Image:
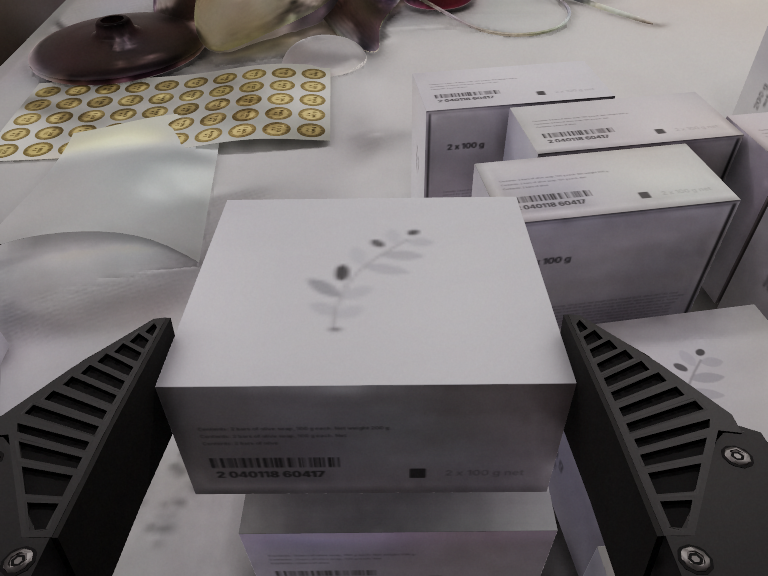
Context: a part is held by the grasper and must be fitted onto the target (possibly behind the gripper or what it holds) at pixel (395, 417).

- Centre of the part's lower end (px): [372, 380]
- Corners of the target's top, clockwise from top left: [273, 332], [515, 328], [559, 531], [236, 535]
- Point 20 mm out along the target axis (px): [394, 384]
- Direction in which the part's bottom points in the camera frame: [0.01, 0.77, 0.63]
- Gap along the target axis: 22.7 mm
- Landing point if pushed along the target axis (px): [375, 418]
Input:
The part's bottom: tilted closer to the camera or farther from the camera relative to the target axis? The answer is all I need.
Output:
Closer
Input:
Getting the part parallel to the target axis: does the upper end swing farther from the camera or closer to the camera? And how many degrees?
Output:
Closer, 4°
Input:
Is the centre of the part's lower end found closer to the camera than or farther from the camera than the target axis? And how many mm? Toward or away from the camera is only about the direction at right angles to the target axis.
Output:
Closer, 0.2 mm
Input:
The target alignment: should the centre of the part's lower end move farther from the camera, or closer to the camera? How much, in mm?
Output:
Farther, 0.2 mm
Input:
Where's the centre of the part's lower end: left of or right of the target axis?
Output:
Left
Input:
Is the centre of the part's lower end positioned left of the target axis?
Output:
Yes
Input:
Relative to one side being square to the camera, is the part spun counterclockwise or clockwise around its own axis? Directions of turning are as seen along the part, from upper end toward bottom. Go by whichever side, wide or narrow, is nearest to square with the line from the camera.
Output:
Clockwise
